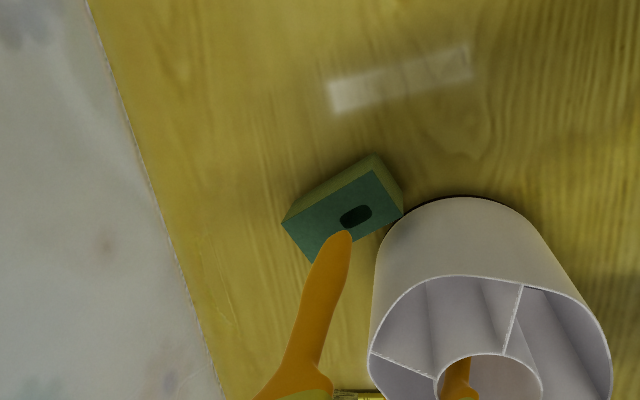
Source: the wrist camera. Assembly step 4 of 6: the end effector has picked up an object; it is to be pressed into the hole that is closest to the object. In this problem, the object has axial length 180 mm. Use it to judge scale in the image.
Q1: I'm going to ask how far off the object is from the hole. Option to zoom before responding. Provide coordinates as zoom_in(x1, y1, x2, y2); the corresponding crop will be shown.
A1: zoom_in(250, 150, 430, 330)
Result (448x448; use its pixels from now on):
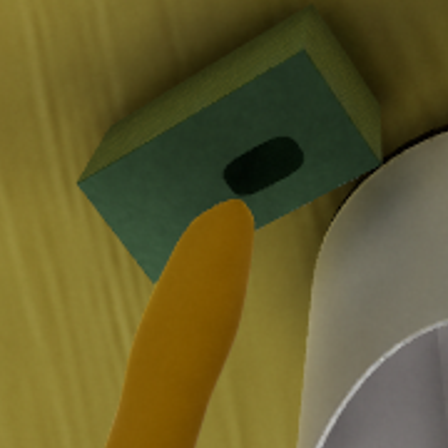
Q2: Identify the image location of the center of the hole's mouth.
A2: [263, 166]
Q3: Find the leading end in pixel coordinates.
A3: [223, 212]
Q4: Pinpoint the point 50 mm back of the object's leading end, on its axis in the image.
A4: [182, 342]
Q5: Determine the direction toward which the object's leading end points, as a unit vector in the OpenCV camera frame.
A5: [0.20, -0.42, 0.89]
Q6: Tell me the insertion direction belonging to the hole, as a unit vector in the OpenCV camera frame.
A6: [0.18, -0.39, 0.90]
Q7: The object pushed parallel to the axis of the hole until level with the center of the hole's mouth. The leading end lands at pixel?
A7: [238, 158]
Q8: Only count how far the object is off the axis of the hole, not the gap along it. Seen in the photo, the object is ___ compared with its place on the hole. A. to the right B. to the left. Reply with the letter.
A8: B
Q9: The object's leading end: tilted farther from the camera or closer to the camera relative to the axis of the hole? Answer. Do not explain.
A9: Closer
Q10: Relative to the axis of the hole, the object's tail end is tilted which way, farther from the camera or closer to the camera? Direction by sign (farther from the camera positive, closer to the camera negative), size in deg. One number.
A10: 2
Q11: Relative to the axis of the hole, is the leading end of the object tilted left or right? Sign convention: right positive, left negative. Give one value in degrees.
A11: 1
